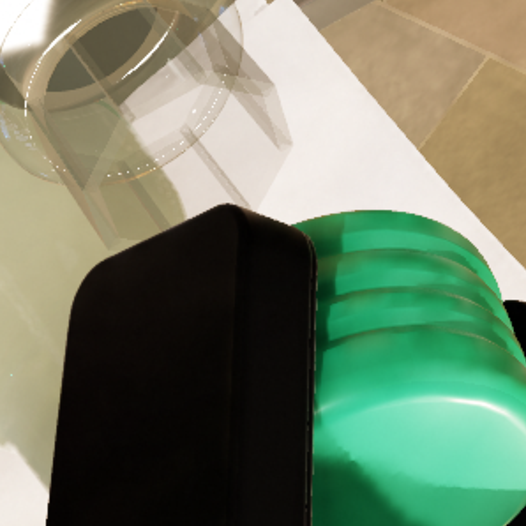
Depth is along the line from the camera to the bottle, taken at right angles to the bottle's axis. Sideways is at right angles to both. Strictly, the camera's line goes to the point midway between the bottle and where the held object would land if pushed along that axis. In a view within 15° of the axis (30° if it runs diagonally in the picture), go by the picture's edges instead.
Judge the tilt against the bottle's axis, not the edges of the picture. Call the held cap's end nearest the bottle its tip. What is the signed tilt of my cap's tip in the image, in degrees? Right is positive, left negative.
16.4°
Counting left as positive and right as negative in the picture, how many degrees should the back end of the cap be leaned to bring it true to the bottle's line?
-16.4°
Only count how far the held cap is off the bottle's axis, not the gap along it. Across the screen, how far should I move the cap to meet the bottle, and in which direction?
1.7 mm to the left
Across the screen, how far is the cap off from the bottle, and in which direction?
1.7 mm to the right
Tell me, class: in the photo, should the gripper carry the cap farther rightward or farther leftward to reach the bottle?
It should carry it farther leftward.
